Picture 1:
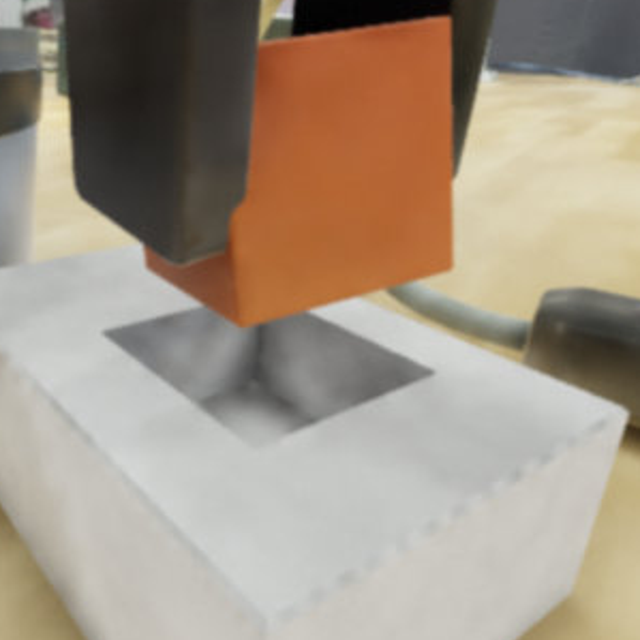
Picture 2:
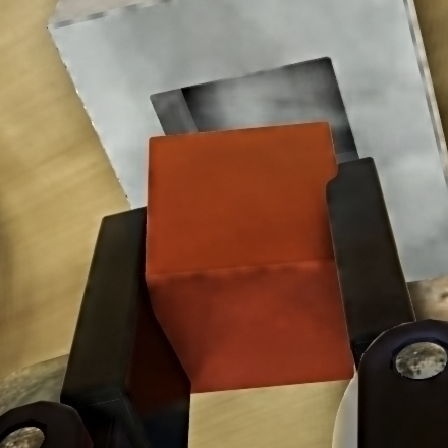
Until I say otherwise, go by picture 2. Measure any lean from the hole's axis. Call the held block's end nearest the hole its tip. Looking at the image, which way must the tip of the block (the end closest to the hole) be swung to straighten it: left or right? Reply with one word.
right
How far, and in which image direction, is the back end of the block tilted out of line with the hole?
9° to the right
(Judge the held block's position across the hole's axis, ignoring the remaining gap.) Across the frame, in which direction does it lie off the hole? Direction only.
left
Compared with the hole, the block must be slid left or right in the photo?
Right
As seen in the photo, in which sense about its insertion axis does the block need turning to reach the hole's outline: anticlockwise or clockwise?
anticlockwise
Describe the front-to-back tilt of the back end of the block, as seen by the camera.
Leaning away from the camera
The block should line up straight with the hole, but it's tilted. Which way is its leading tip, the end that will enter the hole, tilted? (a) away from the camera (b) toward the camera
b
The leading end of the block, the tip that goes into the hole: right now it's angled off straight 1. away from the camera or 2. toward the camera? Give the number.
2
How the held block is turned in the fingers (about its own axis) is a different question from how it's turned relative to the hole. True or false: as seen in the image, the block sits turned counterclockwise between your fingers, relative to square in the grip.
False
